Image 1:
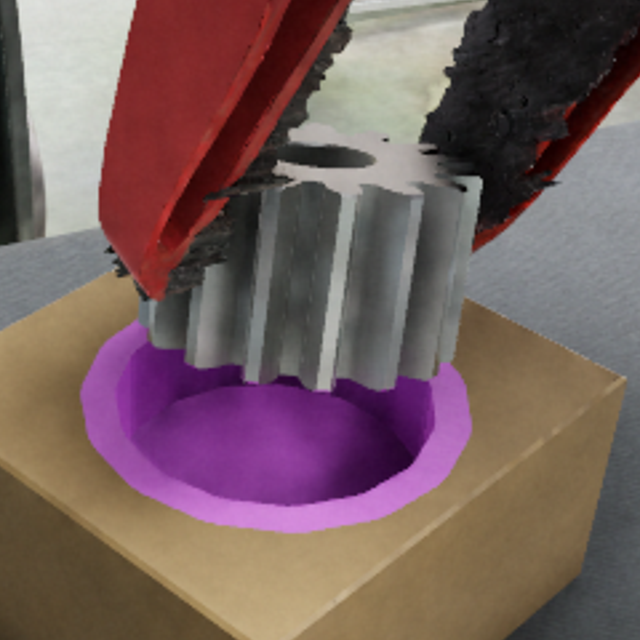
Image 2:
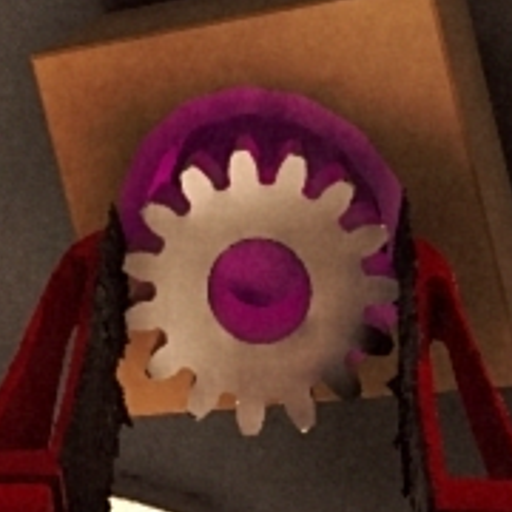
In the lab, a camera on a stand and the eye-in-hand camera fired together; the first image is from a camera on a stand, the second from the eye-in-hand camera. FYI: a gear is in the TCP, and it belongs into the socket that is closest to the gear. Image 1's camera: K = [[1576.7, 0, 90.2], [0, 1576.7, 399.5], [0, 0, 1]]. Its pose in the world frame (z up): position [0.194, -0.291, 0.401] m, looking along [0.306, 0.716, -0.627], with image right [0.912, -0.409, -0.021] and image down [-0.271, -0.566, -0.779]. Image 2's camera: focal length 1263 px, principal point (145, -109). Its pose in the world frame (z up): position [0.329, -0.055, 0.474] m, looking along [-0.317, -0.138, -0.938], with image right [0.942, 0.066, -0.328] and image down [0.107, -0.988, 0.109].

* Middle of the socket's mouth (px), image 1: (274, 398)
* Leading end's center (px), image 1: (293, 336)
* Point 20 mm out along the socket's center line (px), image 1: (282, 278)
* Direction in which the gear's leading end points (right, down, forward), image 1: [-0.07, 0.93, 0.36]
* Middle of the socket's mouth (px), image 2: (262, 235)
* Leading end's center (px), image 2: (261, 260)
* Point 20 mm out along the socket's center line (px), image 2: (232, 280)
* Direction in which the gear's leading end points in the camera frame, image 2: [0.10, 0.11, 0.99]
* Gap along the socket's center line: 10.0 mm
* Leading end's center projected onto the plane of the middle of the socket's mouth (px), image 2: (274, 239)
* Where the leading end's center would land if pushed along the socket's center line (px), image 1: (289, 394)

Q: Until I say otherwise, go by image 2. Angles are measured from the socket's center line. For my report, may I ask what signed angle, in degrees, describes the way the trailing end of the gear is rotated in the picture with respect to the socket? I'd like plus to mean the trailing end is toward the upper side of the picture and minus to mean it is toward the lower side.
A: +13°

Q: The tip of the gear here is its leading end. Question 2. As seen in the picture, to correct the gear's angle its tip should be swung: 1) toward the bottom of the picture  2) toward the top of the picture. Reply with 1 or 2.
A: 2

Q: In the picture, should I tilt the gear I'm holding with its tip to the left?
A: No

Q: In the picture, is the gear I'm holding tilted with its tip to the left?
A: Yes

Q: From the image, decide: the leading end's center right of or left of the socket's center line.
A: Right

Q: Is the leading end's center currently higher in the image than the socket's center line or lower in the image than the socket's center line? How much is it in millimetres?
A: Lower, 0.3 mm
